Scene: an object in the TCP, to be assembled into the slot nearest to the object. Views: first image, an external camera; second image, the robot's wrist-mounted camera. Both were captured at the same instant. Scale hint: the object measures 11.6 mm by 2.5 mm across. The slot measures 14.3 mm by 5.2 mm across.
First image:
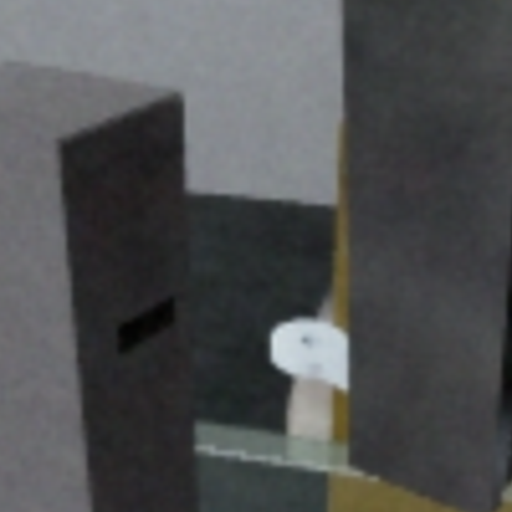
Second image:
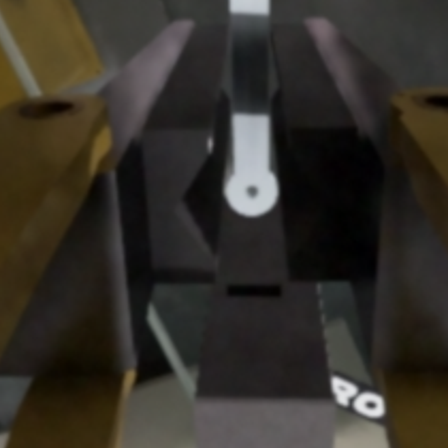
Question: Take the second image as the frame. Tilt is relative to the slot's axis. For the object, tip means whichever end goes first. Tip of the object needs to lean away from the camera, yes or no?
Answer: Yes

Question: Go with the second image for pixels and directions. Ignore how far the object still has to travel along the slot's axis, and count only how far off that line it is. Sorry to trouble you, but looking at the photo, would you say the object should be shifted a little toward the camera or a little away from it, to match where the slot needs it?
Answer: away

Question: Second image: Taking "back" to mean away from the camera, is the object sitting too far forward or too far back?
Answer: too far forward

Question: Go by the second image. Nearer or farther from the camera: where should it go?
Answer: farther
